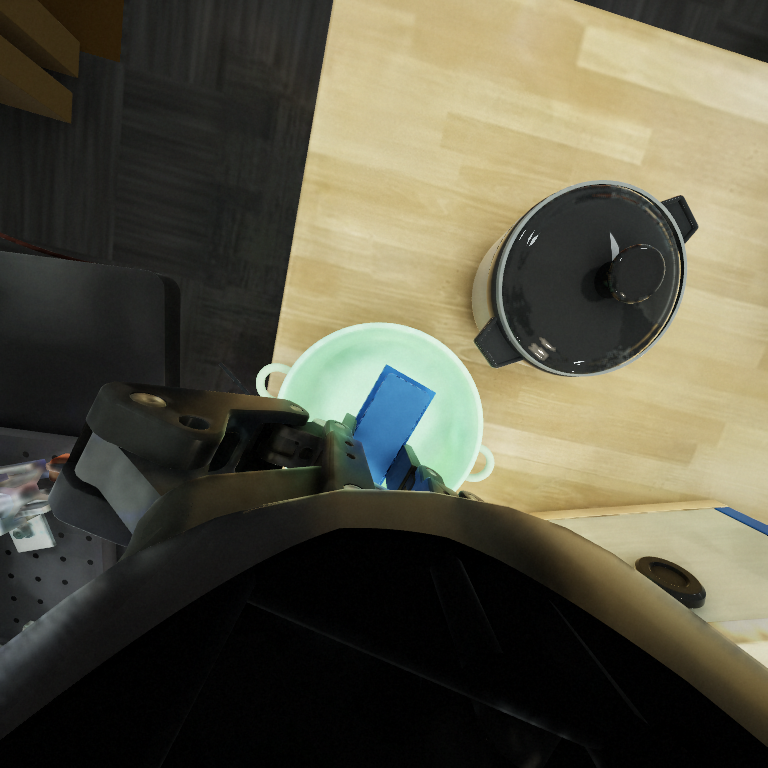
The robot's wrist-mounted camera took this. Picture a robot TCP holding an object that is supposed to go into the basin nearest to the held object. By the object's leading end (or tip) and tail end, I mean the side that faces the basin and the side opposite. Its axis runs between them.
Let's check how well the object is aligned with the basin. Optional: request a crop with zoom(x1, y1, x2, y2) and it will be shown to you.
zoom(180, 250, 540, 610)
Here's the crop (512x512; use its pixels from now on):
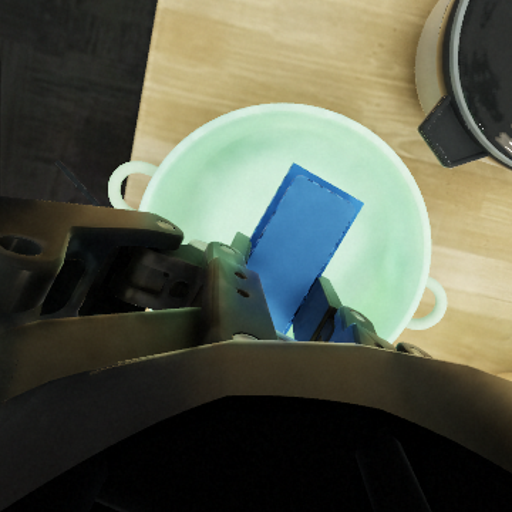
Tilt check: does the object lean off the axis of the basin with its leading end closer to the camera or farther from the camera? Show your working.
If it were straight, the object would be seen about 23° from end-on
It's seen about 20° from end-on
Its tail end leans 23 - 20 = 3° closer to the camera, so its leading end points farther from the camera
Final answer: Farther
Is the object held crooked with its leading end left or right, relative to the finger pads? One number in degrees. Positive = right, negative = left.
0
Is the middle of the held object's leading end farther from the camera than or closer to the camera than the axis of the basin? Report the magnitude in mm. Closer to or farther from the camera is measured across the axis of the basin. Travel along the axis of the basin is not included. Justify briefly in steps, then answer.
Leading end at x=269, y=279, basin at x=283, y=255
Gap along the axis ≈ 35.9 mm
Pushed straight in, it lands at x=272, y=251
Its miss has a component of 3.3 px closer to the camera
Scale that way ≈ 1.85 px/mm
Offset = 3.3 / 1.85 = 1.8 mm
Final answer: Closer, 1.8 mm
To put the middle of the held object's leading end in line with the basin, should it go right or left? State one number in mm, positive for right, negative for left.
5.8
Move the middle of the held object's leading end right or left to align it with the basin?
Right
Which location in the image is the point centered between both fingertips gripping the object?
x=271, y=277
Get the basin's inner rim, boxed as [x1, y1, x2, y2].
[140, 112, 423, 382]
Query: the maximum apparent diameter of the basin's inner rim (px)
284 px
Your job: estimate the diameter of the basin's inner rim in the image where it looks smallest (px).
271 px
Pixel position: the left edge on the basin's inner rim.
x=139, y=248
